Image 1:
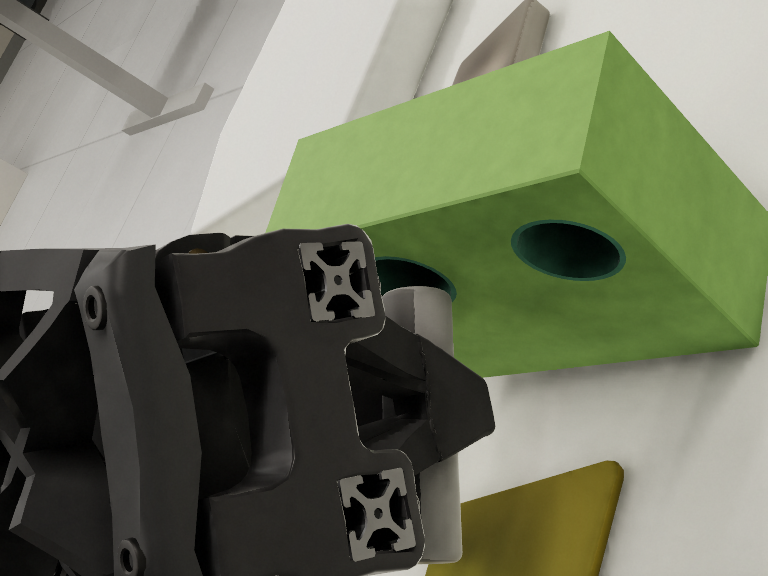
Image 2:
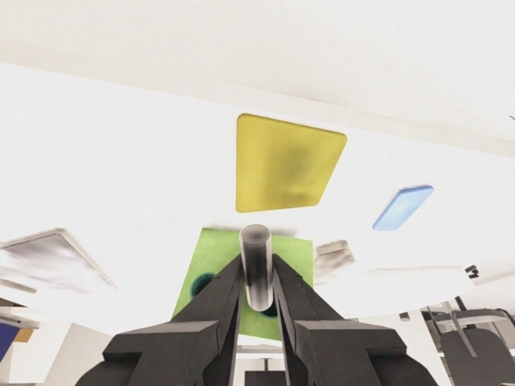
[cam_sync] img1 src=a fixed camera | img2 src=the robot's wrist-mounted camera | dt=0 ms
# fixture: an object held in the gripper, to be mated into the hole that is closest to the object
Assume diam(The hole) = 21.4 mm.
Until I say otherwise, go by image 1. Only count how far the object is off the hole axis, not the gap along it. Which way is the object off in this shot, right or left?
It's off to the right.
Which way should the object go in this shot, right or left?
It should go left.
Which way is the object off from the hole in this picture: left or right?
right
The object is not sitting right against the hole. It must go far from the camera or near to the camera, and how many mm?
Far from the camera, by 7 mm.
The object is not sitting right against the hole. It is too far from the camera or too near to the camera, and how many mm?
Too near to the camera, by 7 mm.
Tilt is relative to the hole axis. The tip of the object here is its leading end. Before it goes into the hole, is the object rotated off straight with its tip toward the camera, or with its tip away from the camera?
It's rotated with its tip toward the camera.
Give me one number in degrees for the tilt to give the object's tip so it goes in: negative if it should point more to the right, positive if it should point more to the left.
-17°
